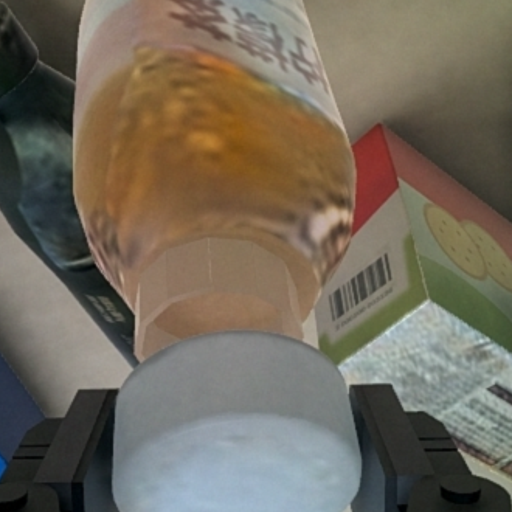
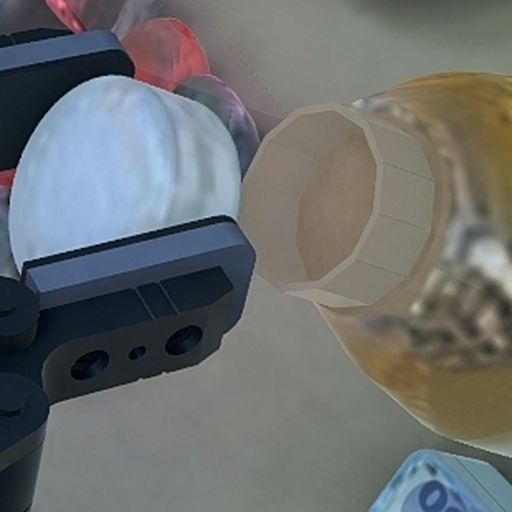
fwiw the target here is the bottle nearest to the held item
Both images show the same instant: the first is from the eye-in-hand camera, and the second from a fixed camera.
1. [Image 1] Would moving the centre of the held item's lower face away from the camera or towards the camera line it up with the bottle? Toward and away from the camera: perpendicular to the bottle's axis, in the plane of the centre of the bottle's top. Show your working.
Image 1: leading end at (231, 405), bottle at (219, 346)
Image 2: leading end at (158, 213), bottle at (307, 196)
Let g be the gap along the axis, d the offset away from image 1's camera, and s the offset to the right in image 1
s ≈ 1.7 mm
In image 1 it looks 9.9 mm out along the axis: 0.75 g + 0.66 d = 9.9
In image 2 it looks 22.6 mm out along the axis: 0.7 g - 0.35 d + 0.62 s = 22.6
Solving: g = 24.4 mm, d = -12.7 mm
Final answer: Away

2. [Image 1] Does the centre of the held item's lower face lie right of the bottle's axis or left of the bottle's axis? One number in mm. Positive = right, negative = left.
1.7

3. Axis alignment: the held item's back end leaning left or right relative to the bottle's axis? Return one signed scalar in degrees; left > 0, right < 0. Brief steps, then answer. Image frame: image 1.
Leading end at (231, 405)
10 mm back along its center line: (235, 455)
If it were straight, that would be at (234, 455)
The difference has a component of 1.0 px right
At about 6.28 px/mm, that's 1.0 / 6.28 = 0.2 mm
Its back end leans asin(0.2 / 10) = 1° that way, so its leading end points left
Final answer: -1
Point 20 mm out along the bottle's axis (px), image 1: (223, 430)
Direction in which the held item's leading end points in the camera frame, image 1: [-0.08, -0.67, 0.74]
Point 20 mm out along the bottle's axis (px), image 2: (225, 170)
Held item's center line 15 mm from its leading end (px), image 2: (92, 192)
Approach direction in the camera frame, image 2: [0.70, 0.22, 0.68]
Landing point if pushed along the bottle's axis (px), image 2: (259, 243)
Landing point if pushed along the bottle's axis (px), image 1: (225, 301)

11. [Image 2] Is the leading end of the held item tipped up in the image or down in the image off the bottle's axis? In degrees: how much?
Down, 1°

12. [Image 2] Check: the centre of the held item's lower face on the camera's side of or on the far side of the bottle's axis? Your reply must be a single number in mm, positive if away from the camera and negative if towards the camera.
7.8
